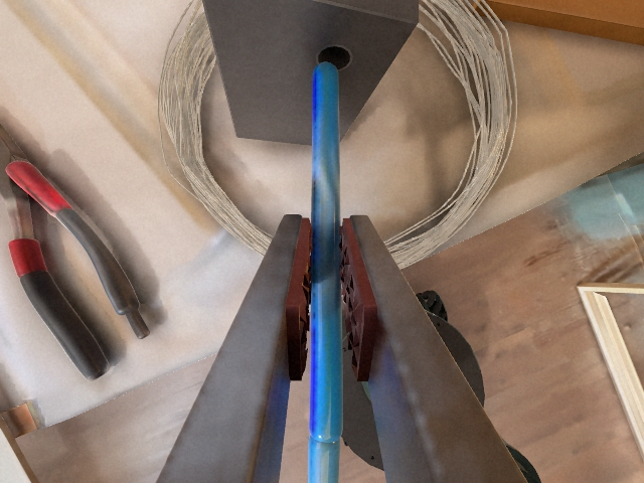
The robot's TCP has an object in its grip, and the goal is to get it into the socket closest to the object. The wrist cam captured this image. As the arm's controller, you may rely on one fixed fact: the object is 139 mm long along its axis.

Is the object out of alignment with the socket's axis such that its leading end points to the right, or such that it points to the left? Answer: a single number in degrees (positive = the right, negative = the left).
-1

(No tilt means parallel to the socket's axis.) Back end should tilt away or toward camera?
away

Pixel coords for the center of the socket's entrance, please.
(334, 59)

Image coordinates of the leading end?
(325, 69)

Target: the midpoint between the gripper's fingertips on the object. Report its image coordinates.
(325, 243)

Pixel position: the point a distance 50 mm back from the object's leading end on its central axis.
(325, 203)

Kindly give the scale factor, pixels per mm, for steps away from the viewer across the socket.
2.2

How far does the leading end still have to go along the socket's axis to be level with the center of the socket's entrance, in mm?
3.4 mm

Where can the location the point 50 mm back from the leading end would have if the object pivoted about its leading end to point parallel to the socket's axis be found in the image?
(323, 209)

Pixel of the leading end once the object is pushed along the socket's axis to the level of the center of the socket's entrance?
(325, 59)

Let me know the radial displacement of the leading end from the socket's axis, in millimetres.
2.9 mm
